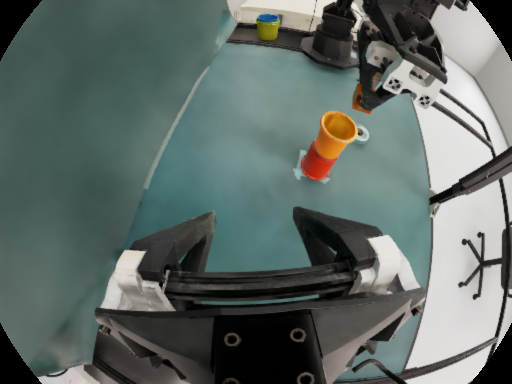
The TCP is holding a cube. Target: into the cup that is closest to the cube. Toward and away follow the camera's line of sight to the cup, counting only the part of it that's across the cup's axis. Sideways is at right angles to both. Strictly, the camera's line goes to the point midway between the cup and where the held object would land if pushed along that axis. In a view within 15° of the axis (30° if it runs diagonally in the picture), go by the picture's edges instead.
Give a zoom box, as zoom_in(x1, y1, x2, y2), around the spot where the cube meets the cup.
zoom_in(290, 70, 390, 170)
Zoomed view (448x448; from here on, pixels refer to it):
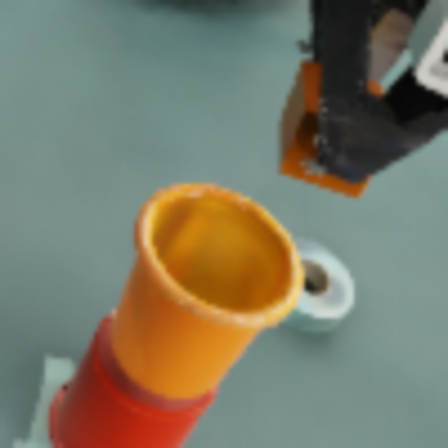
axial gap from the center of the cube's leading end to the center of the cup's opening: 49.5 mm
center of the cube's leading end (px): [318, 159]
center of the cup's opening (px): [222, 247]
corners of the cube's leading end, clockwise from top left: [278, 120], [354, 145], [358, 200], [278, 174]
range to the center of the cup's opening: 30.2 cm

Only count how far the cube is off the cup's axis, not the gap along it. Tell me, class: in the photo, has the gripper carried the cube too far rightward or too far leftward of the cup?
It has carried it too far rightward.

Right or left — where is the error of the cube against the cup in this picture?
Right

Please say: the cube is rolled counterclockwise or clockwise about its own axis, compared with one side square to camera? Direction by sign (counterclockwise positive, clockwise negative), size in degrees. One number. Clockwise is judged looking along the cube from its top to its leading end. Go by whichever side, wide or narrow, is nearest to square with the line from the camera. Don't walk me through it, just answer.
17
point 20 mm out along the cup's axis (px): [244, 209]
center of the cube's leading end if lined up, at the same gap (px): [278, 145]
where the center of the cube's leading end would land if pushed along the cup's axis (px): [258, 259]
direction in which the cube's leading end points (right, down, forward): [0.08, 0.36, 0.93]
